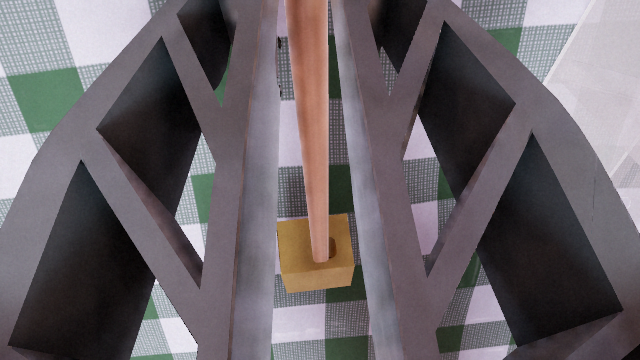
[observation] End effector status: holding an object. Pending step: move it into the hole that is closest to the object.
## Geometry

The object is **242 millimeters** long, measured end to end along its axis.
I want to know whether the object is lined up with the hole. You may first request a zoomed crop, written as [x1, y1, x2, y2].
[270, 200, 370, 300]
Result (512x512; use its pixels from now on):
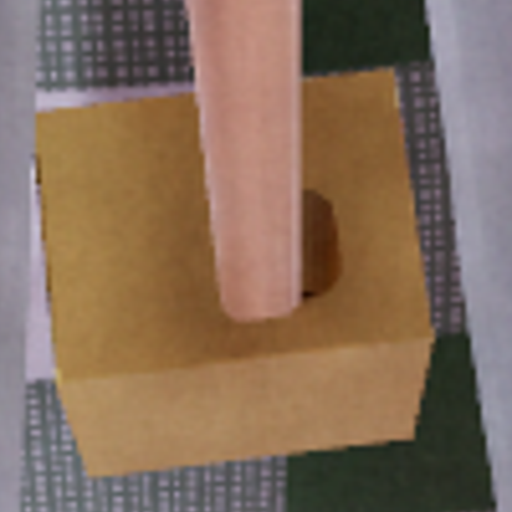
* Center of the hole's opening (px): [281, 245]
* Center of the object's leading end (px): [258, 283]
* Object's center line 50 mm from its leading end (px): [246, 74]
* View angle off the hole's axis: 15 deg
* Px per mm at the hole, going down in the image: 12.6
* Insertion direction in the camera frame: [0.01, 0.37, 0.93]
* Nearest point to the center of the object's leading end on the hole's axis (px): [281, 236]
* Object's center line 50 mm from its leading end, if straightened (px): [250, 74]

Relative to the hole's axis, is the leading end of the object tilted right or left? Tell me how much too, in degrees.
0 deg

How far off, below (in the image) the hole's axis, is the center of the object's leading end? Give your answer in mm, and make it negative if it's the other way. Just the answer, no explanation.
3.7
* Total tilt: 0 deg
